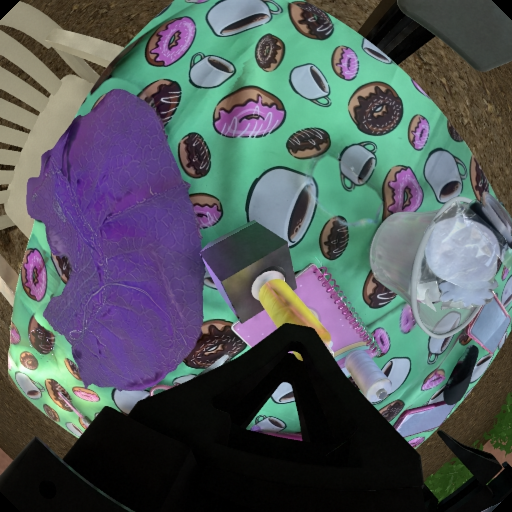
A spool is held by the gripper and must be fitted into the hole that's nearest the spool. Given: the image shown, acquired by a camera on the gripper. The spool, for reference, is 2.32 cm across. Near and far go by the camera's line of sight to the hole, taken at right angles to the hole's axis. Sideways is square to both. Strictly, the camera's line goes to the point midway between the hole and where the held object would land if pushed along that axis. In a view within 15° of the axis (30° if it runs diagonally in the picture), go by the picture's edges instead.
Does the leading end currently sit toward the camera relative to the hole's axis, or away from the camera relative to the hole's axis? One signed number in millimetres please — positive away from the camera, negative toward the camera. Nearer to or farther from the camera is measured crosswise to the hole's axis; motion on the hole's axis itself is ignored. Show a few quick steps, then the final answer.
Leading end at (268, 285), hole at (269, 284)
Gap along the axis ≈ 5.8 mm
Pushed straight in, it lands at (263, 281)
Its miss has a component of 6.4 px toward the camera
Scale that way ≈ 1.04 px/mm
Offset = 6.4 / 1.04 = 6.2 mm
Answer: -6.2

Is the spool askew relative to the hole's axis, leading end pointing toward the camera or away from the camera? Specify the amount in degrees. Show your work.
Leading end at (268, 285)
30 mm back along its center line: (290, 315)
If it were straight, that would be at (297, 313)
The difference has a component of 3.0 px toward the camera
At about 1.0 px/mm, that's 3.0 / 1.0 = 3.0 mm
Its tail end leans asin(3.0 / 30) = 6° that way, so its leading end points away from the camera
Answer: away, 6°
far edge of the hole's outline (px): (279, 293)
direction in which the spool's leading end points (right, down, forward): [-0.36, -0.44, 0.82]
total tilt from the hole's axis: 8°
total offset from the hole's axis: 6.3 mm
